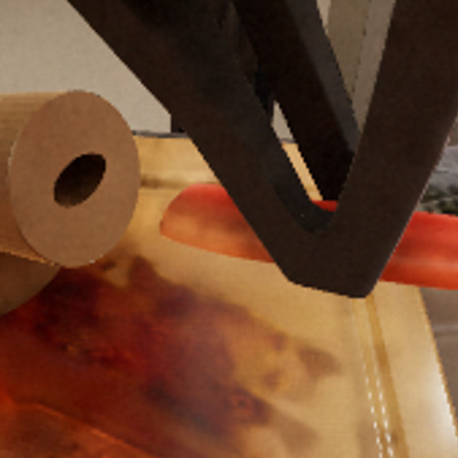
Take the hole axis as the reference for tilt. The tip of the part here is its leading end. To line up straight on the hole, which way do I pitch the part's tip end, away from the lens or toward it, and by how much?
Away from the lens, 2°
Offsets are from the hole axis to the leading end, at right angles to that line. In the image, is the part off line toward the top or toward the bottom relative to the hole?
Toward the bottom
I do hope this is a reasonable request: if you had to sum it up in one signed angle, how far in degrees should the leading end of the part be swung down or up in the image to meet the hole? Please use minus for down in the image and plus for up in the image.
-4°
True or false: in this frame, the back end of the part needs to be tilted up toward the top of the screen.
True
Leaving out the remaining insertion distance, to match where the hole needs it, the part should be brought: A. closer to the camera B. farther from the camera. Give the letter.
A
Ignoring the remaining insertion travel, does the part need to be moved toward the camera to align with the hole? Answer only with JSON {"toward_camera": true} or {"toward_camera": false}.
{"toward_camera": true}
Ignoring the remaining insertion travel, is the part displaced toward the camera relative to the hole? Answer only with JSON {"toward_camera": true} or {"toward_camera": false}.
{"toward_camera": false}
